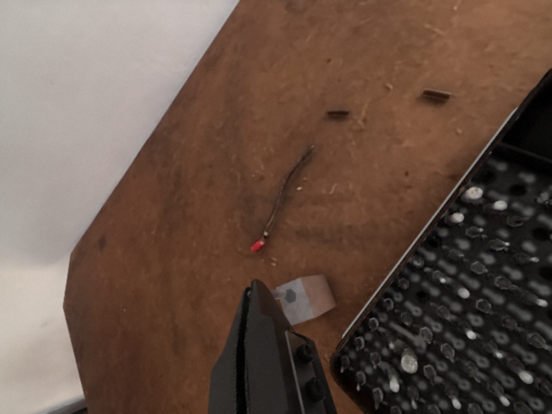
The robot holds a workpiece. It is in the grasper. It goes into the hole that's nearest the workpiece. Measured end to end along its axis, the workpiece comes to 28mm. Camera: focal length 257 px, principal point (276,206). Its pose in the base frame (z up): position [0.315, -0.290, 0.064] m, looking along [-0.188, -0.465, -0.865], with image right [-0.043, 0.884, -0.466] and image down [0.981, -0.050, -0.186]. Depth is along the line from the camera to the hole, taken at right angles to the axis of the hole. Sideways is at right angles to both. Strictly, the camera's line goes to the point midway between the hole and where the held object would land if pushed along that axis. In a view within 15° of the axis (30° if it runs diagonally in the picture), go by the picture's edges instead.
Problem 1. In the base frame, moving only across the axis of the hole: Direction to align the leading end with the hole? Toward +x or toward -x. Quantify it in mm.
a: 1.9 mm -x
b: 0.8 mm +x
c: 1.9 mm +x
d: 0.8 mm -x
c

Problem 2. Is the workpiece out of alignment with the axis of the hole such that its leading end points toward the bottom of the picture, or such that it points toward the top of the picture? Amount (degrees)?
Down, 2.5 deg

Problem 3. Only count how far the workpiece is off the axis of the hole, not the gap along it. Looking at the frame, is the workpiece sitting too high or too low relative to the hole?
Too high

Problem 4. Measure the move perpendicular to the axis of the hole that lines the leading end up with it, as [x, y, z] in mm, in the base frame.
[1.9, 0.6, 0.0]

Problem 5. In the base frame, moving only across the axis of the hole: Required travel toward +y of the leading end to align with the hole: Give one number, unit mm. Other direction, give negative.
0.6

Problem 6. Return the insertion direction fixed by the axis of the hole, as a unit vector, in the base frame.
[0.00, 0.00, -1.00]

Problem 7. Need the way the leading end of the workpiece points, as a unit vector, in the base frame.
[0.04, 0.01, -1.00]
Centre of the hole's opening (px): (290,295)
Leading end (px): (283,293)
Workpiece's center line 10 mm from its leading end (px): (273,294)
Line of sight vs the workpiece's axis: 26.7 deg
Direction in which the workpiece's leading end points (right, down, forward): [0.47, 0.23, 0.85]
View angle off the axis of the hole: 25.7 deg
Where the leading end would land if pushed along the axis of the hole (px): (289,292)
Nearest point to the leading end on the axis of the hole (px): (284,297)
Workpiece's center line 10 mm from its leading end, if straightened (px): (274,295)
